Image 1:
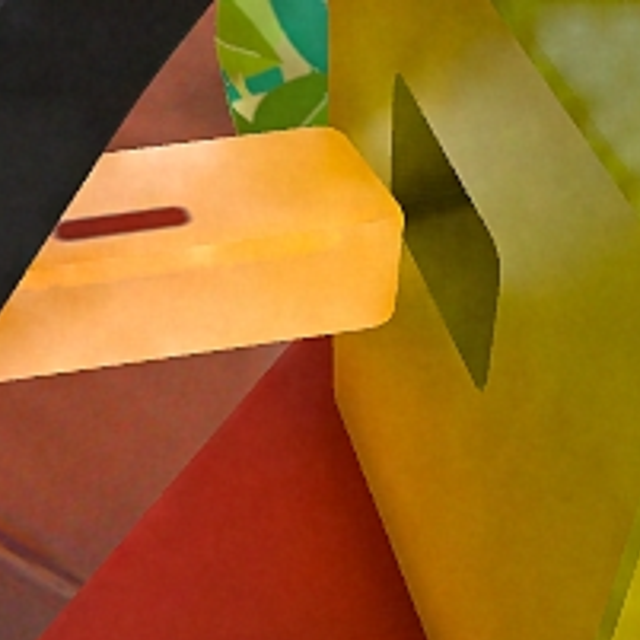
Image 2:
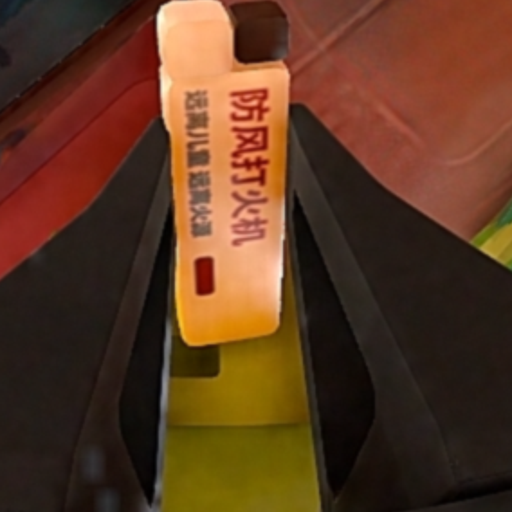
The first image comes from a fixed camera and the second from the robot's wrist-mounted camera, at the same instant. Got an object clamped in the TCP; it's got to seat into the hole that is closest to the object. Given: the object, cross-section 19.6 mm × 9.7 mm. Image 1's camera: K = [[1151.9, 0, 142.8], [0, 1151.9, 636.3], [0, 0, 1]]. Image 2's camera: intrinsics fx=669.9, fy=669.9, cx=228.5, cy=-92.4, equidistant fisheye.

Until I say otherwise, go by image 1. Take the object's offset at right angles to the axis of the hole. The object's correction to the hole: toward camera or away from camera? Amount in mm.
Toward camera, 14.9 mm.

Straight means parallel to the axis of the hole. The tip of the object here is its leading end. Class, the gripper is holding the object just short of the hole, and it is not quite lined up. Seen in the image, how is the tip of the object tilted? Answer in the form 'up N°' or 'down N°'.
down 5°

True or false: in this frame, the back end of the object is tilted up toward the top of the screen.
True

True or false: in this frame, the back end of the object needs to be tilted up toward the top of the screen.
False

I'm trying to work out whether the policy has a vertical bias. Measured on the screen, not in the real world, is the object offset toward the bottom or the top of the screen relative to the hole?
Top

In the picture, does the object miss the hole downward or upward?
It misses upward in the picture.

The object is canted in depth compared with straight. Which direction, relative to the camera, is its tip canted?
Away from the camera
